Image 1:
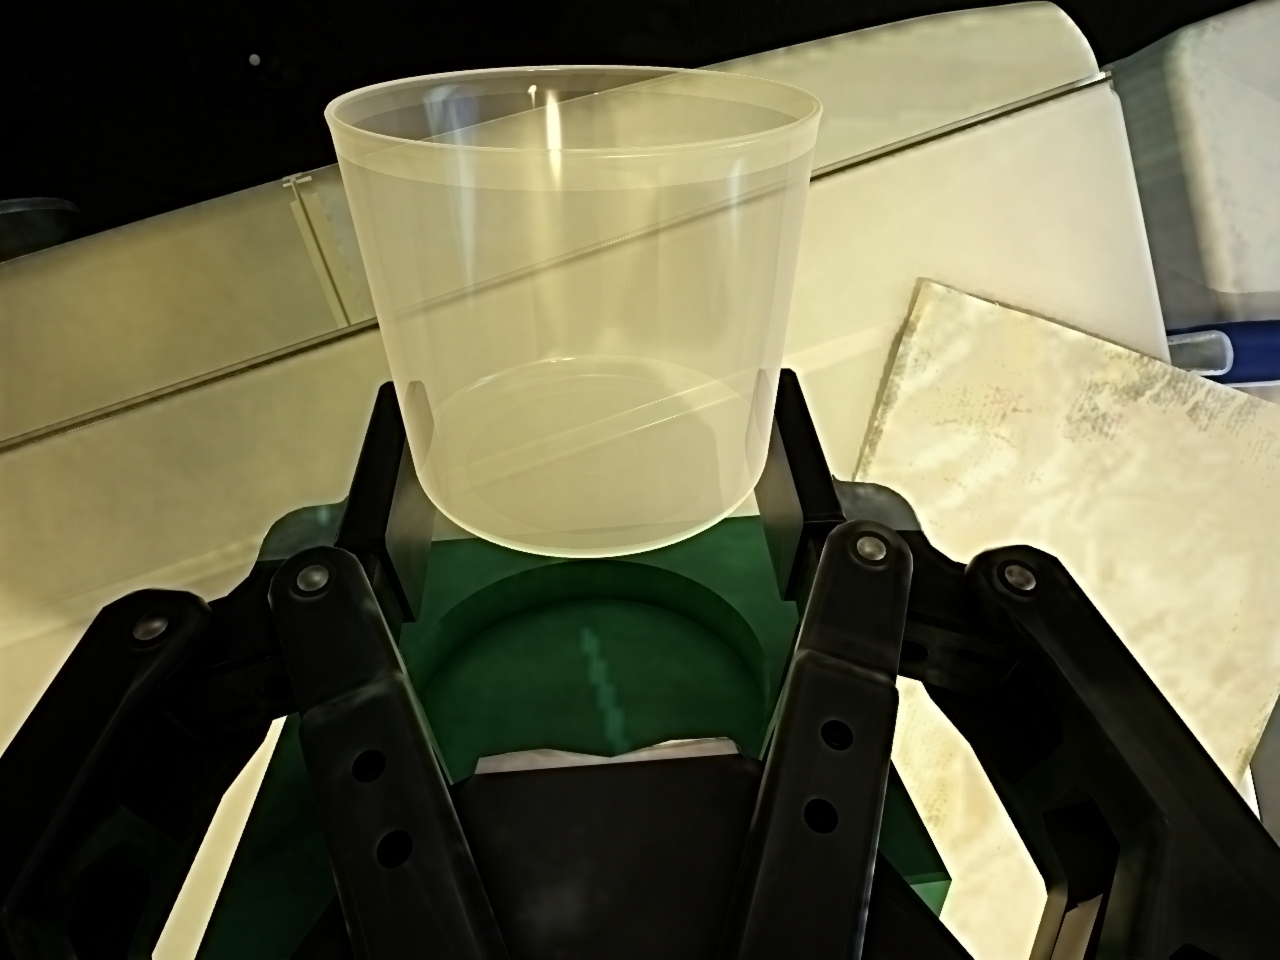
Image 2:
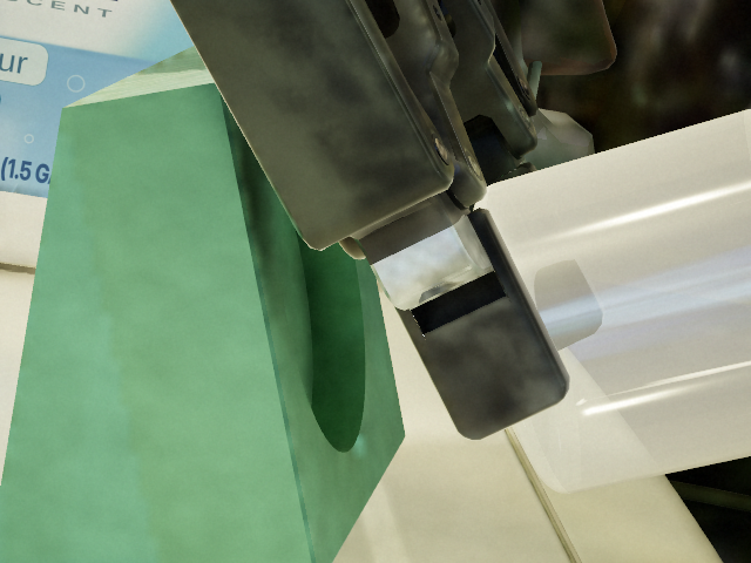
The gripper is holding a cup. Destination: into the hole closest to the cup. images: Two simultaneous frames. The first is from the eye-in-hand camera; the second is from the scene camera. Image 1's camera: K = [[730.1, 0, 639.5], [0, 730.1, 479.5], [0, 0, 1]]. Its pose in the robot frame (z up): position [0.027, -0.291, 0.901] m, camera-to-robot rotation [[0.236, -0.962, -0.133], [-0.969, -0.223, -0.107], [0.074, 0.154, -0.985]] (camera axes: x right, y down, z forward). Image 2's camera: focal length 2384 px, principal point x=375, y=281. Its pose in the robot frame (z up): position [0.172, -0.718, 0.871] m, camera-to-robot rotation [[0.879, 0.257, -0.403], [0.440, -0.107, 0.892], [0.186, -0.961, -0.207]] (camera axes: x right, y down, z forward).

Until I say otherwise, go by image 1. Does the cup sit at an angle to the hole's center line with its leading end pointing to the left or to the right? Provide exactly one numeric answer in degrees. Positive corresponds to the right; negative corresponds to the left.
-0.4
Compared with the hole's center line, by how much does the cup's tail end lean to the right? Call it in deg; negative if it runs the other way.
0.4
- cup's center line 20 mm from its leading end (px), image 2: x=614, y=317
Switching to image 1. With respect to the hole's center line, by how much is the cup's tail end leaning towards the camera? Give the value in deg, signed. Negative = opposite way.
6.2
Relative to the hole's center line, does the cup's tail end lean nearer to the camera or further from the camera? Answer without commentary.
nearer
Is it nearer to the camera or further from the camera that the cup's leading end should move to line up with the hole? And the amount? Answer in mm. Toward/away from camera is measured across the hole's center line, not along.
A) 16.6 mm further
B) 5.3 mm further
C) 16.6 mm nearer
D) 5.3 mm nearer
C
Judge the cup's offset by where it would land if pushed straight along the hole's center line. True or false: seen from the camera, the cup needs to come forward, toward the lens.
True
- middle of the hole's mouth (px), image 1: x=586, y=667
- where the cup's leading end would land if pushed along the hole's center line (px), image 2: x=333, y=368
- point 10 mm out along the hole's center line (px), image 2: x=371, y=275
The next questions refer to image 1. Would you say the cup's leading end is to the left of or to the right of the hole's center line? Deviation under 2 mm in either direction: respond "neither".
right
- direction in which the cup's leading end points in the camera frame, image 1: [0.00, 0.81, 0.59]
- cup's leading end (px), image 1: x=593, y=452
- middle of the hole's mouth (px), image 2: x=322, y=282
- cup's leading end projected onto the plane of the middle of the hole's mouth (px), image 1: x=601, y=608
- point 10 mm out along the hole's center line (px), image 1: x=583, y=626
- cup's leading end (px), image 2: x=515, y=342
